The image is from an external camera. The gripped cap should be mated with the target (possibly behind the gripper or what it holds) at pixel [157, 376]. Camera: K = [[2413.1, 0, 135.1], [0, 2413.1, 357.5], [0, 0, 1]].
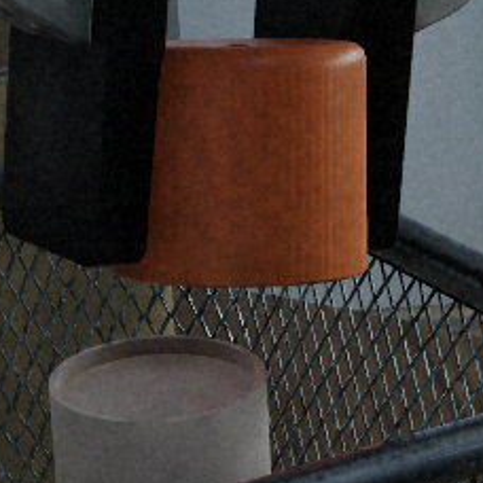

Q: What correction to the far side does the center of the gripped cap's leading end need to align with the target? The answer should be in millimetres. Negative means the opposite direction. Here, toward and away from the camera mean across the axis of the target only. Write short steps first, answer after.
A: Leading end at [238, 270], target at [157, 376]
Gap along the axis ≈ 11.1 mm
Pushed straight on, it lands at [243, 363]
Its miss has a component of 7.6 px to the far side
Scale that way ≈ 3.67 px/mm
Offset = 7.6 / 3.67 = 2.1 mm
Answer: -2.1

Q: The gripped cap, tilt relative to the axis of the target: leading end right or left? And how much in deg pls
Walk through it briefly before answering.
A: Leading end at [238, 270]
20 mm back along its center line: [237, 85]
If it were straight, that would be at [230, 93]
The difference has a component of 8.6 px right
At about 9.41 px/mm, that's 8.6 / 9.41 = 0.9 mm
Its top leans asin(0.9 / 20) = 3° that way, so its leading end points left
Answer: 3 deg left

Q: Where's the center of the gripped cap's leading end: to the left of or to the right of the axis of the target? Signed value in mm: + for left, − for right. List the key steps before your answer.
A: Leading end at [238, 270], target at [157, 376]
Gap along the axis ≈ 11.1 mm
Pushed straight on, it lands at [243, 363]
Its miss has a component of 86.3 px right
Scale that way ≈ 9.08 px/mm
Offset = 86.3 / 9.08 = 9.5 mm
Answer: -9.5

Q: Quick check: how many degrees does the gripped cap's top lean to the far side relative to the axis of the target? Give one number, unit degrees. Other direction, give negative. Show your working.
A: If it were straight, the gripped cap would be seen about 69° from end-on
It's seen about 82° from end-on
Its top leans 82 - 69 = 13° to the far side, so its leading end points to the near side
Answer: 13

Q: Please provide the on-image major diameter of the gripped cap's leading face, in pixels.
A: 255

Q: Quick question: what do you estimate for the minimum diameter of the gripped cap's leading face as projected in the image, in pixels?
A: 34

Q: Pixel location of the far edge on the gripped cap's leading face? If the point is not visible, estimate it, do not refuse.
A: [234, 254]

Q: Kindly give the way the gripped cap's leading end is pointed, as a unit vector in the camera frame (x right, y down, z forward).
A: [0.01, 0.99, 0.17]

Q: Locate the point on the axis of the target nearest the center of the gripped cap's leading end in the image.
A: [151, 282]
